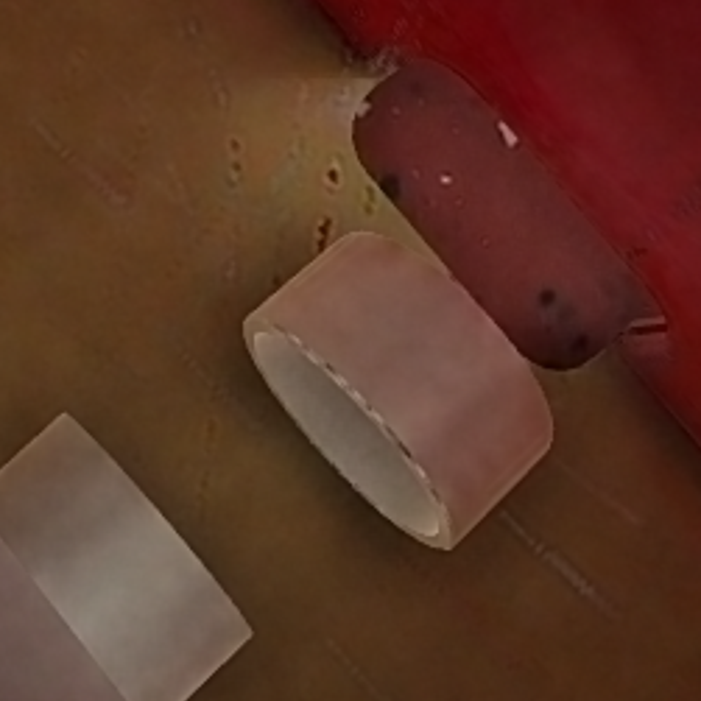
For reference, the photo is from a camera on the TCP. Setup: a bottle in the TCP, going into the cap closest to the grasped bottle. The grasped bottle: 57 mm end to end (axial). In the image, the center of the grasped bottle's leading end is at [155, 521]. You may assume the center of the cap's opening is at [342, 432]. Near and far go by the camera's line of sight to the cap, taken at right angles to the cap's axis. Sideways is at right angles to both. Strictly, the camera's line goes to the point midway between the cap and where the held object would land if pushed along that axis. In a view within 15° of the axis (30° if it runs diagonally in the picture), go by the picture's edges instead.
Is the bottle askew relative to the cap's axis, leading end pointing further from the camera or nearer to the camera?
nearer
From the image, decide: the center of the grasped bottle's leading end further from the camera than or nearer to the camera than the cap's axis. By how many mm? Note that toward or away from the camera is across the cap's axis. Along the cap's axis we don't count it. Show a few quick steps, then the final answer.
Leading end at [155, 521], cap at [342, 432]
Gap along the axis ≈ 22.4 mm
Pushed straight in, it lands at [326, 366]
Its miss has a component of 32.2 px nearer to the camera
Scale that way ≈ 2.29 px/mm
Offset = 32.2 / 2.29 = 14.1 mm
=> 14.1 mm nearer
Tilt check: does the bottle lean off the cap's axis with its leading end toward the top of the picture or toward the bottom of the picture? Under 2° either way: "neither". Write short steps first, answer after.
Leading end at [155, 521]
10 mm back along its center line: [75, 595]
If it were straight, that would be at [74, 593]
The difference has a component of 1.6 px toward the bottom of the picture
At about 11.34 px/mm, that's 1.6 / 11.34 = 0.1 mm
Its tail end leans asin(0.1 / 10) = 1° that way, so its leading end points toward the top of the picture
=> neither
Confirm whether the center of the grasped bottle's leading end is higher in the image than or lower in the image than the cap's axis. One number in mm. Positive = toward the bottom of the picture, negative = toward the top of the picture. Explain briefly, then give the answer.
Leading end at [155, 521], cap at [342, 432]
Gap along the axis ≈ 22.4 mm
Pushed straight in, it lands at [326, 366]
Its miss has a component of 60.1 px toward the top of the picture
Scale that way ≈ 10.45 px/mm
Offset = 60.1 / 10.45 = 5.8 mm
=> -5.8
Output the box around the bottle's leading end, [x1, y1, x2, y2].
[63, 412, 252, 634]
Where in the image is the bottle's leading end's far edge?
[151, 527]
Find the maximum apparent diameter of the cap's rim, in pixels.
269
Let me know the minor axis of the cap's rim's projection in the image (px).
56
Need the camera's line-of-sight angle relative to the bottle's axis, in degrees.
87
